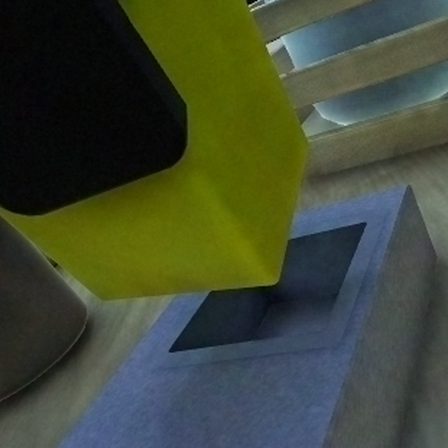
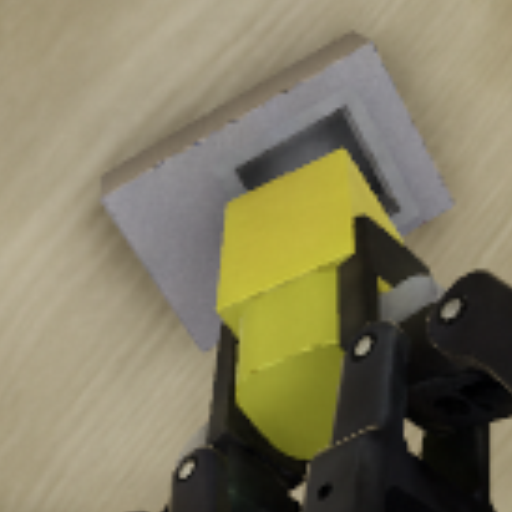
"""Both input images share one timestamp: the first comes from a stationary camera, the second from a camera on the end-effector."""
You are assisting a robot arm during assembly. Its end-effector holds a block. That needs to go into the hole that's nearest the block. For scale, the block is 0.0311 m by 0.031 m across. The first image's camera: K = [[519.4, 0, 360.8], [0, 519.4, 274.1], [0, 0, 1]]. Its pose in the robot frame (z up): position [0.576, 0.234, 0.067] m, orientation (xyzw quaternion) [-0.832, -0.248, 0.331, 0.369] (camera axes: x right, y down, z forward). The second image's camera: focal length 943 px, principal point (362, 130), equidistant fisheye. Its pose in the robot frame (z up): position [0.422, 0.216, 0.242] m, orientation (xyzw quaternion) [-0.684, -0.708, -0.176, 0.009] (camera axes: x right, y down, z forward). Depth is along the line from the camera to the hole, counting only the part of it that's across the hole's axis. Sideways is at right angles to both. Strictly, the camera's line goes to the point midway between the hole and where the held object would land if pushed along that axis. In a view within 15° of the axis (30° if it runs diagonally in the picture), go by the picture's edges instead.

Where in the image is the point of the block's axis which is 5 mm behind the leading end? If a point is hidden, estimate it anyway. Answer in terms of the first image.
(194, 195)
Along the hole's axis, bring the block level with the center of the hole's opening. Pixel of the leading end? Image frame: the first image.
(261, 300)
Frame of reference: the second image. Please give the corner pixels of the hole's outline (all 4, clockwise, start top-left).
(231, 170), (346, 104), (402, 209), (293, 273)
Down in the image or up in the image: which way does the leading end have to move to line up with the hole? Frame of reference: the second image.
Up
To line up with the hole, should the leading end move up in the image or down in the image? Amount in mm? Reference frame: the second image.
2.1 mm up
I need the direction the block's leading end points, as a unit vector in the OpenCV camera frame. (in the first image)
[0.27, 0.59, 0.76]
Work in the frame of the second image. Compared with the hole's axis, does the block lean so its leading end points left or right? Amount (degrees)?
11° right
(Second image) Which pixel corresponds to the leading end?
(316, 224)
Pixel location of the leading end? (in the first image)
(210, 216)
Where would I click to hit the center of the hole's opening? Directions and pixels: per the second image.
(319, 190)
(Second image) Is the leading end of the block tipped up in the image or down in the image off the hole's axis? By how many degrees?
16° up
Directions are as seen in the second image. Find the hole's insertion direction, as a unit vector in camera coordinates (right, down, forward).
[-0.25, -0.24, 0.94]
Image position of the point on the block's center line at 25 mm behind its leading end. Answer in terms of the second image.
(318, 293)
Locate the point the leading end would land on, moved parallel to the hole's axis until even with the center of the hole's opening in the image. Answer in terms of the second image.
(300, 200)
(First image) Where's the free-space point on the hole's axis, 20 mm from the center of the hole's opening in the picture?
(221, 194)
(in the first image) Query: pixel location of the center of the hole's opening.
(273, 283)
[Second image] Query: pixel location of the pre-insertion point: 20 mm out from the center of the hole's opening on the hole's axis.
(337, 216)
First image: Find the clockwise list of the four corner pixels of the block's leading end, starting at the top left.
(160, 166), (310, 141), (278, 284), (97, 301)
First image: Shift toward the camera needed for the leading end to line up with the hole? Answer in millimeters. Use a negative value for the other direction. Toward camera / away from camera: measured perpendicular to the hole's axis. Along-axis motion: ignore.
-3.9
